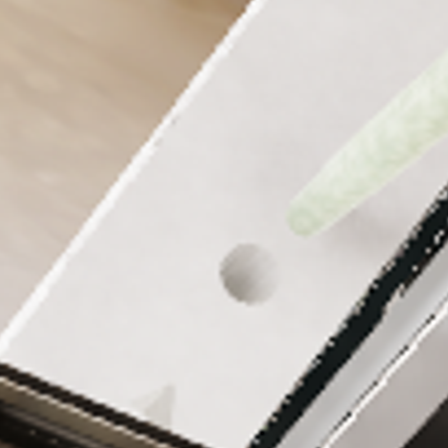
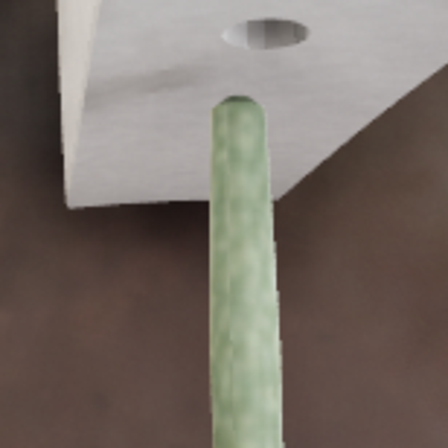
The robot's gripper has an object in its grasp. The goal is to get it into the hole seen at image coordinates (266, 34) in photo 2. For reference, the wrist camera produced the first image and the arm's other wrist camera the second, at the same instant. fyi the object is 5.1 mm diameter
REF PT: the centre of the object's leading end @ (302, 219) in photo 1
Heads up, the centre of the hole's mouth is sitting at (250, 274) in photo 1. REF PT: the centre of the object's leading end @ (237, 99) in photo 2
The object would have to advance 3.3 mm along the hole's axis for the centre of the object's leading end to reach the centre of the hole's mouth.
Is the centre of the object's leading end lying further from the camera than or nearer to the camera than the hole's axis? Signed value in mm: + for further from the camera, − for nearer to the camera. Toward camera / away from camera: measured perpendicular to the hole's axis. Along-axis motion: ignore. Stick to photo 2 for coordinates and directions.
+5.7
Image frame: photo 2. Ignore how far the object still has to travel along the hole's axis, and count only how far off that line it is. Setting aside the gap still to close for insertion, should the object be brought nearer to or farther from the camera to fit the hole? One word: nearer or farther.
nearer
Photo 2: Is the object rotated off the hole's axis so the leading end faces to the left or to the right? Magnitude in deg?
right, 1.2 degrees
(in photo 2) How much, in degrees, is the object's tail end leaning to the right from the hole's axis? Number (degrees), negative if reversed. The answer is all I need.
-1.2
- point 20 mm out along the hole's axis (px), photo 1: (317, 208)
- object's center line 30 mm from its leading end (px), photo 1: (418, 118)
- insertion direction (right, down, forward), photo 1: [-0.38, 0.45, 0.81]
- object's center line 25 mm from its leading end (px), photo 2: (246, 402)
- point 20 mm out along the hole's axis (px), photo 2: (279, 286)
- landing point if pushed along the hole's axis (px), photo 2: (235, 63)
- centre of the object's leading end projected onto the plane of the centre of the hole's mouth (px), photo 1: (291, 230)
